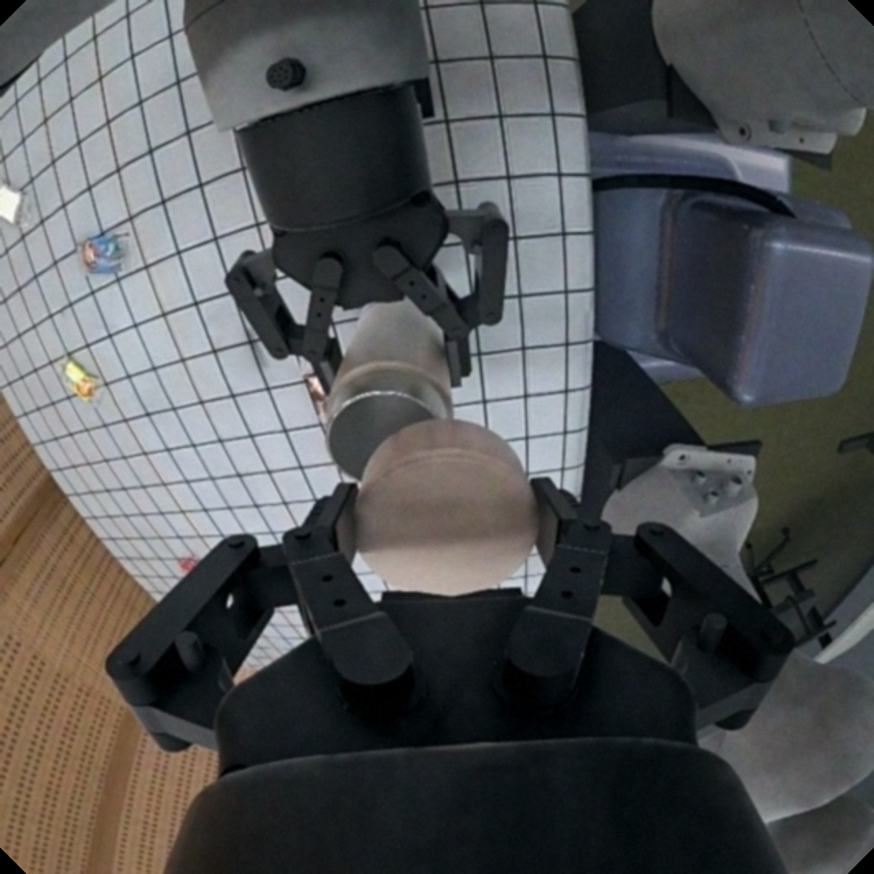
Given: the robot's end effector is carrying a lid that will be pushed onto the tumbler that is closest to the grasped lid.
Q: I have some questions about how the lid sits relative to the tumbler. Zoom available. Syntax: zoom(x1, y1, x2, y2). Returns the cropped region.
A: zoom(260, 340, 620, 700)
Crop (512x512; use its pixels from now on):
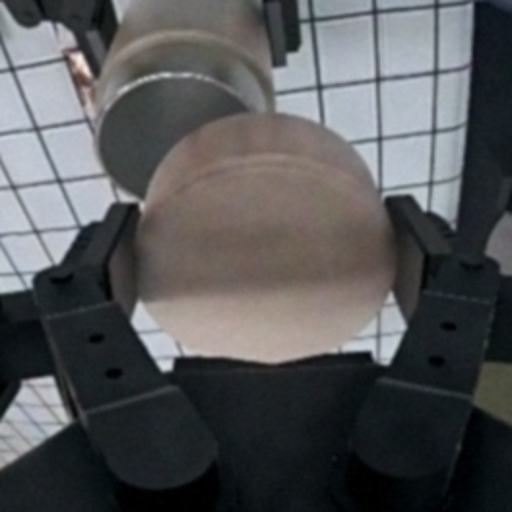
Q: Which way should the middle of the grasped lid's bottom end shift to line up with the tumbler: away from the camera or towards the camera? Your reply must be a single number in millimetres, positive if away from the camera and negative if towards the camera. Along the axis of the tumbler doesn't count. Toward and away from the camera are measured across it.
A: +2.4
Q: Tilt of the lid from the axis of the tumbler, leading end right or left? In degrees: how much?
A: Right, 1 degree
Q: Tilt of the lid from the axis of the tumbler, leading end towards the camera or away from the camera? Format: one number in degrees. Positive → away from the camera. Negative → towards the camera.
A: +11
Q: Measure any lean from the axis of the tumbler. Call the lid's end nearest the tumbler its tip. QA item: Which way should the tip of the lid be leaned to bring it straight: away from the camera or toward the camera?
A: The tip should be leaned 11° toward the camera.
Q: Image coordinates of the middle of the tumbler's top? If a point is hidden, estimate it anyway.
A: [180, 149]
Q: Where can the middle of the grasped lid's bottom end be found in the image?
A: [262, 219]
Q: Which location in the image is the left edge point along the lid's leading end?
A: [145, 214]
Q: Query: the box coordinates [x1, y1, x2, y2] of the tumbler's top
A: [92, 72, 269, 214]
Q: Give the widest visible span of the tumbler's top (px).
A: 177 px
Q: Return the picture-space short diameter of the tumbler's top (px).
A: 141 px
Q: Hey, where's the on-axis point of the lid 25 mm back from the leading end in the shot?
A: [265, 276]
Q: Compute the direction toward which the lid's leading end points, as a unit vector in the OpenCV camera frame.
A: [-0.01, -0.42, 0.91]
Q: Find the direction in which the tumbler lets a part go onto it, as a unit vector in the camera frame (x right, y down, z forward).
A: [-0.03, -0.59, 0.80]
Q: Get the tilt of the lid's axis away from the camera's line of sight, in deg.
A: 33 degrees
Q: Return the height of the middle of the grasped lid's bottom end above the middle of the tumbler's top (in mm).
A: 33.1 mm
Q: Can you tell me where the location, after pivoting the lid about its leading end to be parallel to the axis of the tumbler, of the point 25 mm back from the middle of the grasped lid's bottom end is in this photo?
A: [266, 291]
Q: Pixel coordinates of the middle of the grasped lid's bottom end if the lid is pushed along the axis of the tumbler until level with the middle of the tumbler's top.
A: [258, 145]
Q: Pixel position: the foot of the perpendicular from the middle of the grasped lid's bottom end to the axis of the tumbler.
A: [172, 223]
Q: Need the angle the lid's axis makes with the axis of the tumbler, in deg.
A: 11 degrees
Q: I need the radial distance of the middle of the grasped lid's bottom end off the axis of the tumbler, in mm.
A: 24.7 mm
